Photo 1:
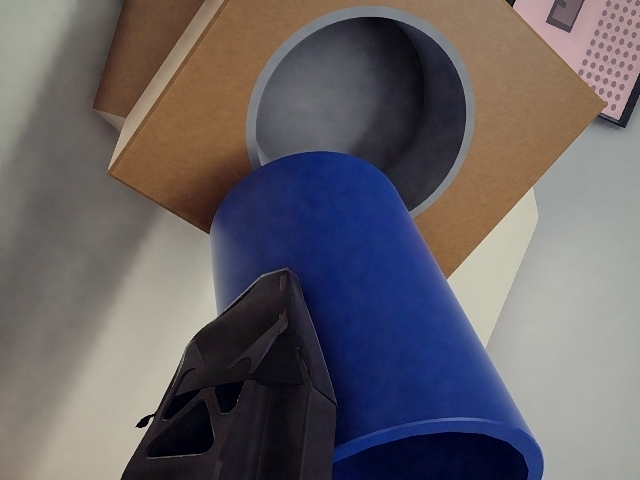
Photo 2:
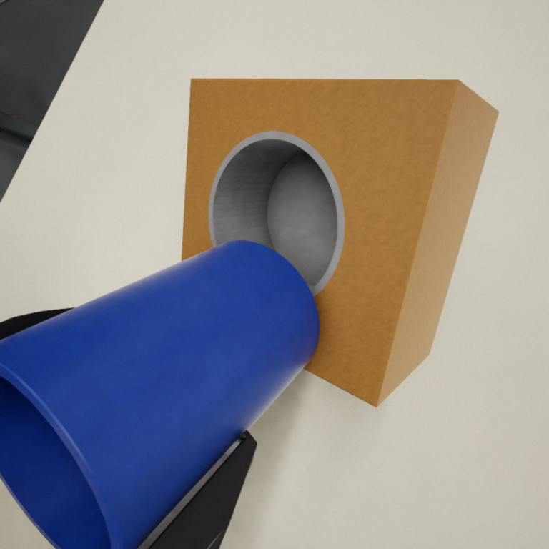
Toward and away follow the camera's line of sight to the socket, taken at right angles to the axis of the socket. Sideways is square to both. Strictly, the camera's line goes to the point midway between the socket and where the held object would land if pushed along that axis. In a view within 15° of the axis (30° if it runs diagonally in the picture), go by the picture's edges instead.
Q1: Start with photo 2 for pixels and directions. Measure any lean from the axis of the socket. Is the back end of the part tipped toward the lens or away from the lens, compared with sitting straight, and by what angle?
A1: Toward the lens, 4°

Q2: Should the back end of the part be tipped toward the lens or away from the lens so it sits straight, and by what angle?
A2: Away from the lens, 4°

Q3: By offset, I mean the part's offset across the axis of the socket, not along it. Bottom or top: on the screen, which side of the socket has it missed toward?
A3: bottom

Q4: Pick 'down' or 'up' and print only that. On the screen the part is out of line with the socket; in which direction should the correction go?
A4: up

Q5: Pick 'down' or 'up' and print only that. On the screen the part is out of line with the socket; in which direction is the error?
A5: down

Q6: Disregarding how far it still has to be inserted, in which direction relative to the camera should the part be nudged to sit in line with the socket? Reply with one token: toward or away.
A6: toward

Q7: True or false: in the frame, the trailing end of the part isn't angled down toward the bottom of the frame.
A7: False

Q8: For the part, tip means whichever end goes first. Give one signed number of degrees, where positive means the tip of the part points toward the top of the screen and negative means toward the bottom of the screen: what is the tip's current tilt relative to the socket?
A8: 11

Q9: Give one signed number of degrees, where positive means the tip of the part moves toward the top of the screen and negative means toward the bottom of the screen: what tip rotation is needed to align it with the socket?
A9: -11
